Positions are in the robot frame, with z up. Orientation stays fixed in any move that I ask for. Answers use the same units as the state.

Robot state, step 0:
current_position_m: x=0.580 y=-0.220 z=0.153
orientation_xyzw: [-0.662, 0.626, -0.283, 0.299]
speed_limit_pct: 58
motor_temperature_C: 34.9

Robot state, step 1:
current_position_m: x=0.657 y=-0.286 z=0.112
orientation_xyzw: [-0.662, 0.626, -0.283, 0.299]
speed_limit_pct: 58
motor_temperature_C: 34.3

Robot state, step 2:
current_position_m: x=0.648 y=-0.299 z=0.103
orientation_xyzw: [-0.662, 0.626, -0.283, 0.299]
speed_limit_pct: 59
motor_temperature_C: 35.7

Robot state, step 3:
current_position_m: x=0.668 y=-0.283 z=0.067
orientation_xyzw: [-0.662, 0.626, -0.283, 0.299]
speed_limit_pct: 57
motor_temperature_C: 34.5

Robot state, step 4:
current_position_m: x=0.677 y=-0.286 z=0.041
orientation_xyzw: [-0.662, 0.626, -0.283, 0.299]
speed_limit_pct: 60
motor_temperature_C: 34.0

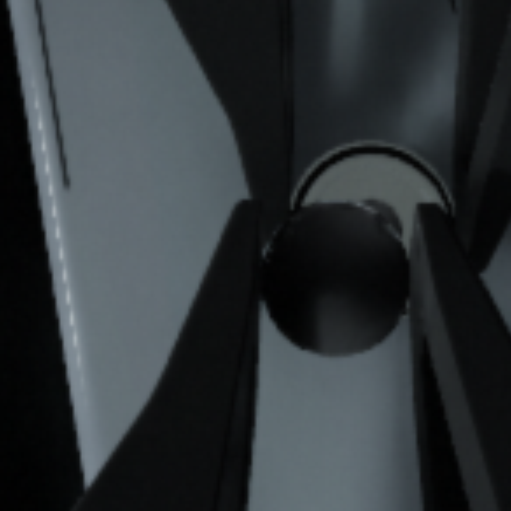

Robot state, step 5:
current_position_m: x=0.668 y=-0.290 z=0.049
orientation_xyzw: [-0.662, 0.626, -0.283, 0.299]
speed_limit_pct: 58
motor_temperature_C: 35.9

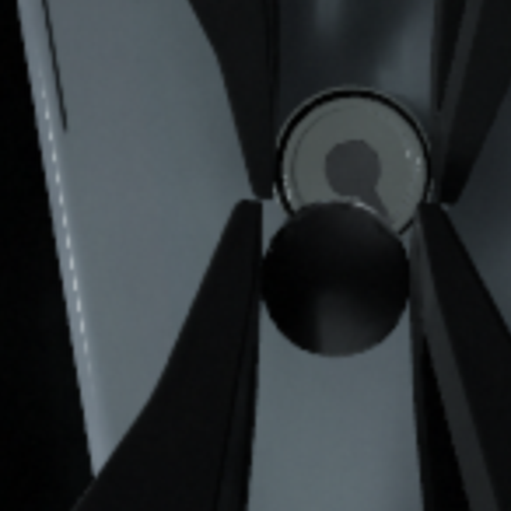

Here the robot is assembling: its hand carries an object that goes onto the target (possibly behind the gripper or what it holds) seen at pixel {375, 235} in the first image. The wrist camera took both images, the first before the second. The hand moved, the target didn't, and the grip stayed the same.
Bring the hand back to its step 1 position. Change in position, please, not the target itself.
x=-0.011 y=0.004 z=0.063
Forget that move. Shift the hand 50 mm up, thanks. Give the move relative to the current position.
x=0.000 y=0.000 z=0.050
